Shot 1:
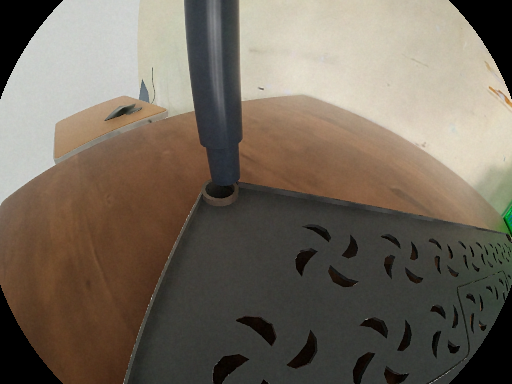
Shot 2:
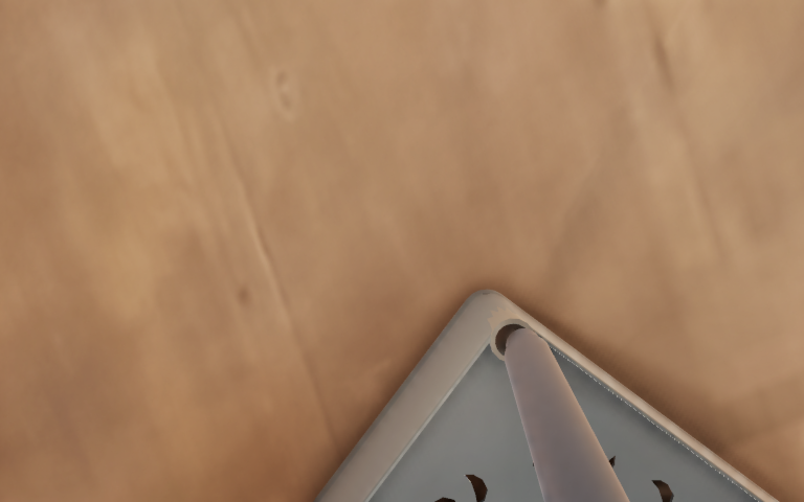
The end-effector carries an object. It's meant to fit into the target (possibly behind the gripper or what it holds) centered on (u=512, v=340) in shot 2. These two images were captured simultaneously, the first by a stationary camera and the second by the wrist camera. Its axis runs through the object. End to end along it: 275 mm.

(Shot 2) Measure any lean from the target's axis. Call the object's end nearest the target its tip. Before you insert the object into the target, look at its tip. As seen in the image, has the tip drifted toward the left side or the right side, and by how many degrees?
The right side, 7.2 degrees
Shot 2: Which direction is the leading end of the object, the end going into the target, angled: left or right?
right
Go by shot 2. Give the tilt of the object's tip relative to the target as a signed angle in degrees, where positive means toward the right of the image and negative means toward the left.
+7.2°
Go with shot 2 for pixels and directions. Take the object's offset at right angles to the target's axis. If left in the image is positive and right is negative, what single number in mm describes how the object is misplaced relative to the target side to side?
-2.5 mm
